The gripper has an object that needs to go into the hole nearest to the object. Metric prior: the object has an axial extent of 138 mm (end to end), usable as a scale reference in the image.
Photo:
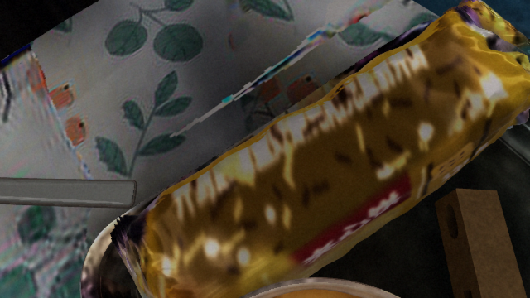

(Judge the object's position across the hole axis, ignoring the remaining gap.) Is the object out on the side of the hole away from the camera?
Yes
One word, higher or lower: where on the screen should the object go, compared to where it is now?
lower
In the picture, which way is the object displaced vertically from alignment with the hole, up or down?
Up
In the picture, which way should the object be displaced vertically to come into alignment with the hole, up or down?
Down
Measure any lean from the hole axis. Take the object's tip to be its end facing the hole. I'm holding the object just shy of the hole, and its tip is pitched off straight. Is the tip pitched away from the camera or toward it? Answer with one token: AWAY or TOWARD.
TOWARD
